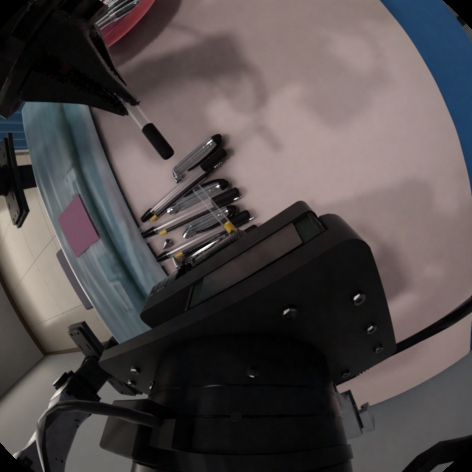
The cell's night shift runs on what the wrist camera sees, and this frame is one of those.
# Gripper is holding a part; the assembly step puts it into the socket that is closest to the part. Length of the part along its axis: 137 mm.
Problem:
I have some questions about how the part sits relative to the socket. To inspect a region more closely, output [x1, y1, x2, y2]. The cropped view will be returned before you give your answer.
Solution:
[120, 140, 220, 240]
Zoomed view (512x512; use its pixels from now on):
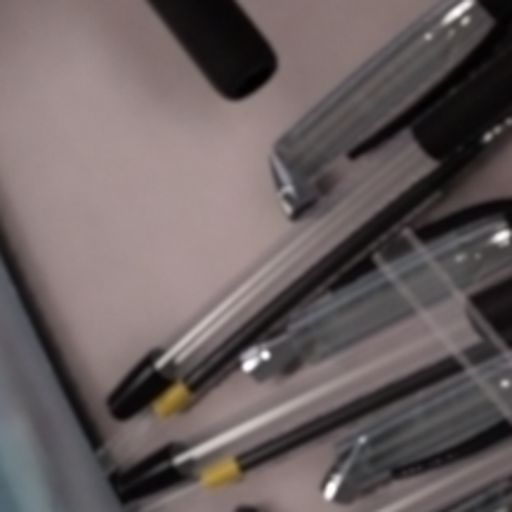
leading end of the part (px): [390, 243]
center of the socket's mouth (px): [253, 80]
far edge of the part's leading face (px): [389, 242]
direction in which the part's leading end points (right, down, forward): [-0.60, -0.72, -0.36]
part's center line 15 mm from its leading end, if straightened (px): [467, 336]
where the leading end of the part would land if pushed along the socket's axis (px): [249, 73]
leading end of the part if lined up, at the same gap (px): [391, 247]
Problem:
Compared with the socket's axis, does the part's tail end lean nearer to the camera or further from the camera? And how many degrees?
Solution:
12° further
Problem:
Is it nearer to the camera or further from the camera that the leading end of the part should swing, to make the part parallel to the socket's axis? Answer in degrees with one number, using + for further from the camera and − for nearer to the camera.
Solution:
+12
